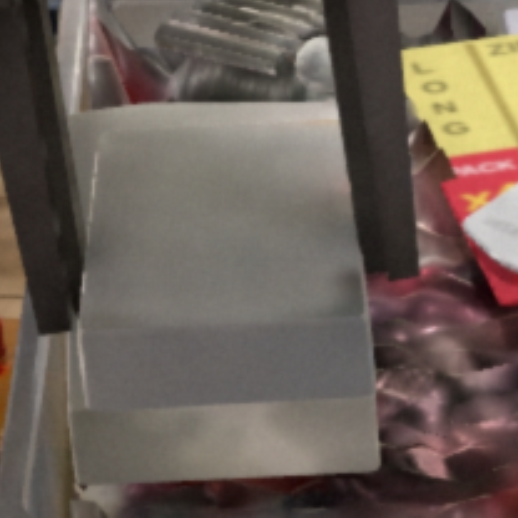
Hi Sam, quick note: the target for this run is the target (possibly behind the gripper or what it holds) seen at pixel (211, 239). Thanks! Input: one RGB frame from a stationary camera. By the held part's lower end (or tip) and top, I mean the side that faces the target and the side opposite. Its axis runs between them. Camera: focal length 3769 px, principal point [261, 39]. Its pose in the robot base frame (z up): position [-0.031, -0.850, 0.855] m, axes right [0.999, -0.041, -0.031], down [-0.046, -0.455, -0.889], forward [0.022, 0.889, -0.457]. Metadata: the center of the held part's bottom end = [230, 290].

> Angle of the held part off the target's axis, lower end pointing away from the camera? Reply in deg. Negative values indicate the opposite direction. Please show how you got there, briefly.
Lower end at [230, 290]
10 mm back along its center line: [226, 217]
If it were straight, that would be at [227, 224]
The difference has a component of 7.9 px farther from the camera
At about 3.83 px/mm, that's 7.9 / 3.83 = 2.1 mm
Its top leans asin(2.1 / 10) = 12° that way, so its lower end points closer to the camera
Answer: -12
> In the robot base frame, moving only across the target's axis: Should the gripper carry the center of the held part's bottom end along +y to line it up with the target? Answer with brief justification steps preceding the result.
Move right ≈ -2.3 mm, along [1.00, -0.01, 0.00]
Move farther from the camera ≈ 30.1 mm, along [0.01, 1.00, 0.00]
y: -2.3 × -0.01 + 30.1 × 1.0 = 30.1 mm
Answer: yes
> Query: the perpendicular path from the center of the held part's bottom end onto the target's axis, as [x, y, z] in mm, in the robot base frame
[-2.0, 30.1, 0.0]
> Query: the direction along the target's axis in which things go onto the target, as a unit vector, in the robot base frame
[0.00, 0.00, -1.00]
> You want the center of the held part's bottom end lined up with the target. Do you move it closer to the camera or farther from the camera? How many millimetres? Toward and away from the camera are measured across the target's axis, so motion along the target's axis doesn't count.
farther, 30.1 mm
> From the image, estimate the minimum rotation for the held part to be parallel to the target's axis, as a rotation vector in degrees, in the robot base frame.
[12, 1, 0]
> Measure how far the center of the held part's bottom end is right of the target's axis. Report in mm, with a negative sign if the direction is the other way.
2.3
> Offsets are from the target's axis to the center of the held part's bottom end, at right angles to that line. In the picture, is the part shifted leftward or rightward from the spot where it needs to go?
It's shifted rightward.
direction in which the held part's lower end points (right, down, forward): [0.05, 0.96, 0.26]
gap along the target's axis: 9.7 mm
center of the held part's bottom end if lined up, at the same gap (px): [208, 178]
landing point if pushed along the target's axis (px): [232, 353]
